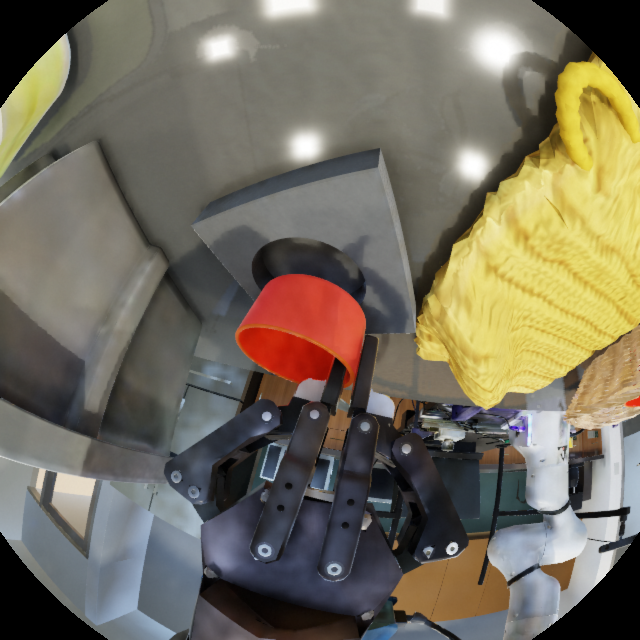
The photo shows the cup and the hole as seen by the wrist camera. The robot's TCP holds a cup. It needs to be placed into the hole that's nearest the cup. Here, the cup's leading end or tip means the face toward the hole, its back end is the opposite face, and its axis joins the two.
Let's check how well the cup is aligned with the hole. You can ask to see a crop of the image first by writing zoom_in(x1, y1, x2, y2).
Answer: zoom_in(160, 160, 420, 420)
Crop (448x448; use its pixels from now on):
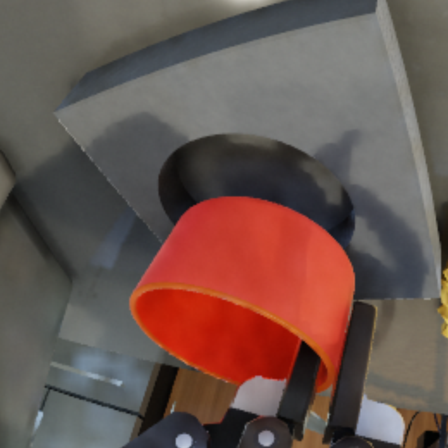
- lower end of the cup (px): (265, 259)
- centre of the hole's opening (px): (252, 213)
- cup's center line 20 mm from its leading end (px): (243, 312)
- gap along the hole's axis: 10.0 mm
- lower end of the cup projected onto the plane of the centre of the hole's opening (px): (271, 235)
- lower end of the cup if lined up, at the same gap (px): (244, 237)
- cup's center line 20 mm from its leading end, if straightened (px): (249, 314)
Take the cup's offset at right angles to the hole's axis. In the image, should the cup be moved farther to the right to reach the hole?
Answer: No
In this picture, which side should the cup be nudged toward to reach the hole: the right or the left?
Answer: It should be nudged toward the left.
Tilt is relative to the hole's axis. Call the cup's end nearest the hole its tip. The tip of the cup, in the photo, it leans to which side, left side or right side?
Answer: right
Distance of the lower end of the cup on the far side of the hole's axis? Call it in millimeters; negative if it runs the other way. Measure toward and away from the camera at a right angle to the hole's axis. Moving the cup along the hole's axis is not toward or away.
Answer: 8.3
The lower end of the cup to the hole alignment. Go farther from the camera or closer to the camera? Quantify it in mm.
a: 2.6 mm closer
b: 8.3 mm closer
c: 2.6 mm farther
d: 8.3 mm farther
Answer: b
